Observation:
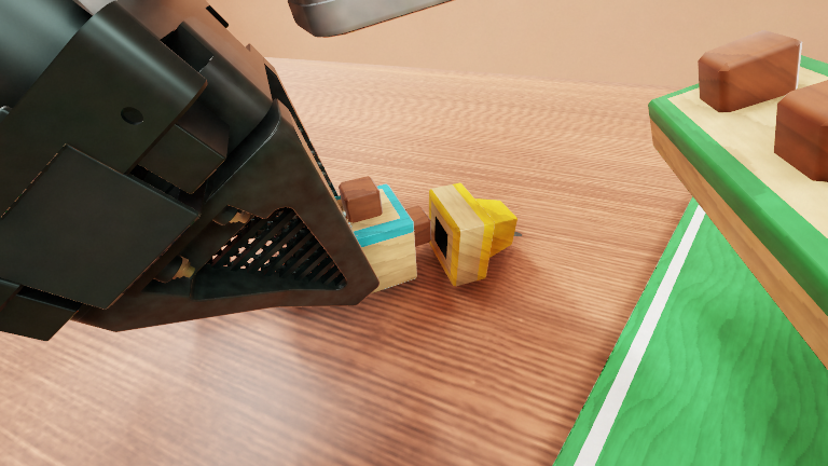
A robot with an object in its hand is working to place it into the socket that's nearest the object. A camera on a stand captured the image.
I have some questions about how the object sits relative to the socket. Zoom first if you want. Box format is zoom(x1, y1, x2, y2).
zoom(340, 170, 480, 310)
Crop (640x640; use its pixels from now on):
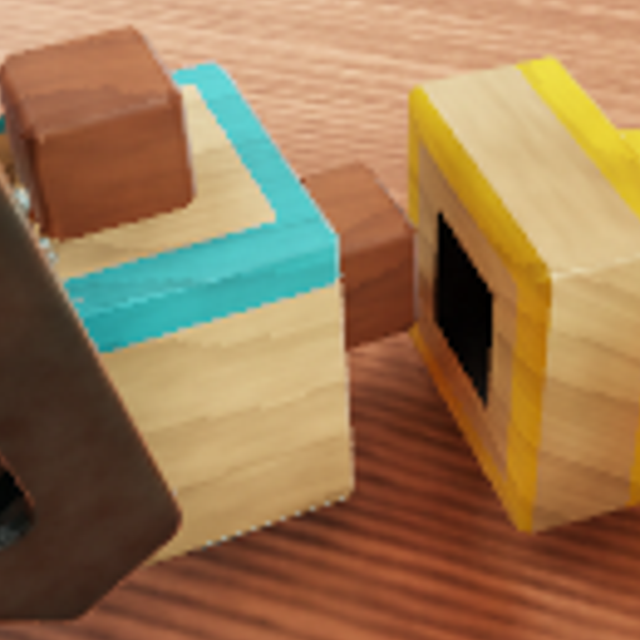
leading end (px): x=396, y=242
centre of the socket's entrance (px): x=461, y=309
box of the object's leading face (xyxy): [366, 149, 426, 336]
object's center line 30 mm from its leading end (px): x=99, y=330
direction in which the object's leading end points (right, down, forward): [0.93, -0.28, 0.26]
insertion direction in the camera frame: [0.95, -0.21, 0.23]
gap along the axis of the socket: 2.9 mm
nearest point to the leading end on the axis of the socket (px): x=433, y=315
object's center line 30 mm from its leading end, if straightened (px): x=93, y=310
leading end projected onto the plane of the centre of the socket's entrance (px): x=424, y=236
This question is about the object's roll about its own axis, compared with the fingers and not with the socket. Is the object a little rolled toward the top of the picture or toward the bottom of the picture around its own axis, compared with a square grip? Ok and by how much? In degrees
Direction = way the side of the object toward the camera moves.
down, 1 degree
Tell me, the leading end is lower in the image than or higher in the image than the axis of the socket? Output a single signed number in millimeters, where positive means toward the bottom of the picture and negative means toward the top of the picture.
-7.5
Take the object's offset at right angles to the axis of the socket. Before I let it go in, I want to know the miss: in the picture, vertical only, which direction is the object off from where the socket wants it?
Up
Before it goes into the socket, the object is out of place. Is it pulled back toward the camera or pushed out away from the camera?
Pushed out
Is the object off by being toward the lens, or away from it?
Away from the lens, 6.7 mm.
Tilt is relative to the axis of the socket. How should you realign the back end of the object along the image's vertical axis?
Tilt it up
